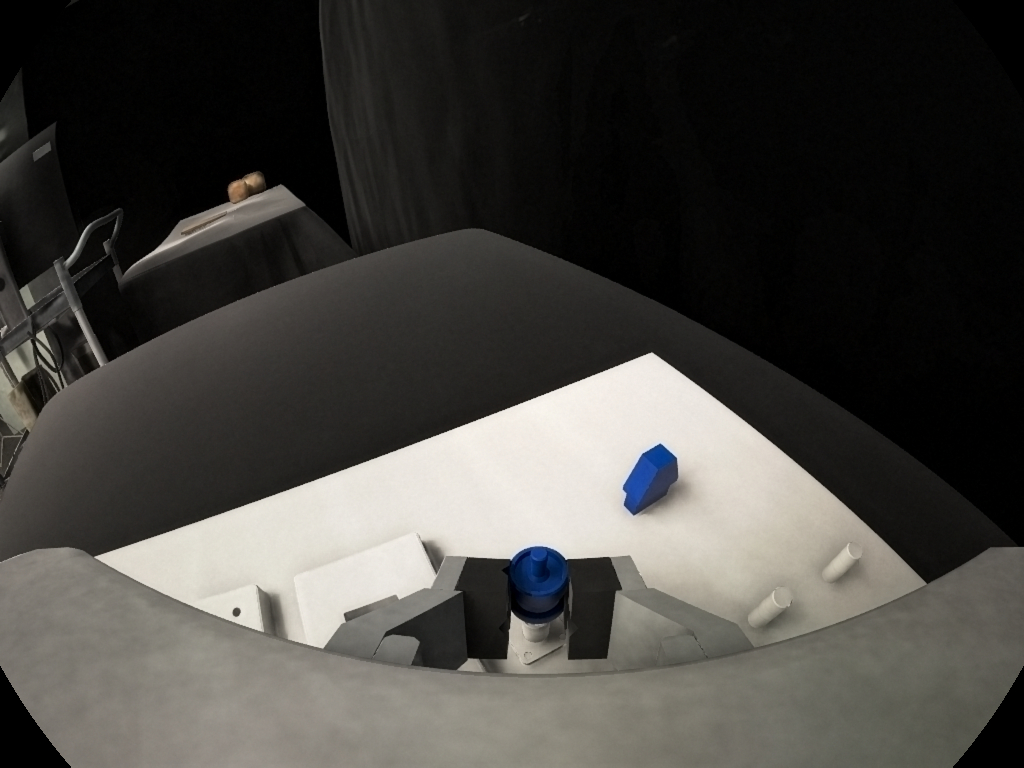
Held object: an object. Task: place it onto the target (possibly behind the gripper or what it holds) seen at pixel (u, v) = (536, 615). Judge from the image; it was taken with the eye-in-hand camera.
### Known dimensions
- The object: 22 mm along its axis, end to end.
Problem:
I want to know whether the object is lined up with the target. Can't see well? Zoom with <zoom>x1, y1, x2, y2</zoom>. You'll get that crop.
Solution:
<zoom>470, 520, 610, 660</zoom>
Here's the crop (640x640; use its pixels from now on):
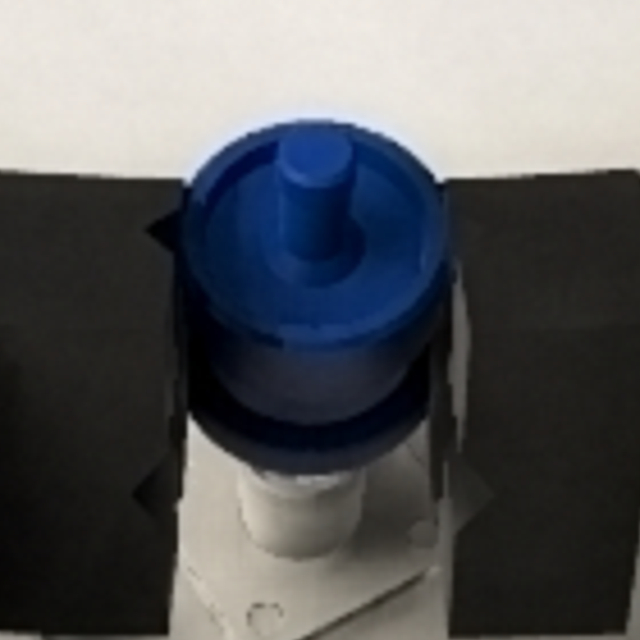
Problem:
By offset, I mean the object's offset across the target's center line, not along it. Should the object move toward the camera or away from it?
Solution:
away
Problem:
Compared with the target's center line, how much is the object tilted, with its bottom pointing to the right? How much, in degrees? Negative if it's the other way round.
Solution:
-1
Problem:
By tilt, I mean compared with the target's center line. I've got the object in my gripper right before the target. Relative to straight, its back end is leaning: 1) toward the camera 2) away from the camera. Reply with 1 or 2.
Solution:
2
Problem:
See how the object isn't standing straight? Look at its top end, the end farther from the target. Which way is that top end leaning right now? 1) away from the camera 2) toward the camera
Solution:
1
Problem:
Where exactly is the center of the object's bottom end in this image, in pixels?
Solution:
[308, 360]
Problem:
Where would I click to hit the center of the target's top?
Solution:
[302, 436]
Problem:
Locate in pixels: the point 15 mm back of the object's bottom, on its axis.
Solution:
[314, 224]
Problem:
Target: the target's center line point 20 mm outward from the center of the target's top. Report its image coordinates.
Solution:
[305, 317]
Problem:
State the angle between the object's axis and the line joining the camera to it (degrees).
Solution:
26
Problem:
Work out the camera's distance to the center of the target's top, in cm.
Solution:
12.0 cm
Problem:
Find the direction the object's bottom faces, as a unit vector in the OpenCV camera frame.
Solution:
[0.03, 0.84, 0.55]
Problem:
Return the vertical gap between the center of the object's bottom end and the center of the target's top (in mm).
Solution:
17.9
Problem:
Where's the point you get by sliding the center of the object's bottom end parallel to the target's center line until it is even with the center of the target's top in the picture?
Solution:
[305, 462]
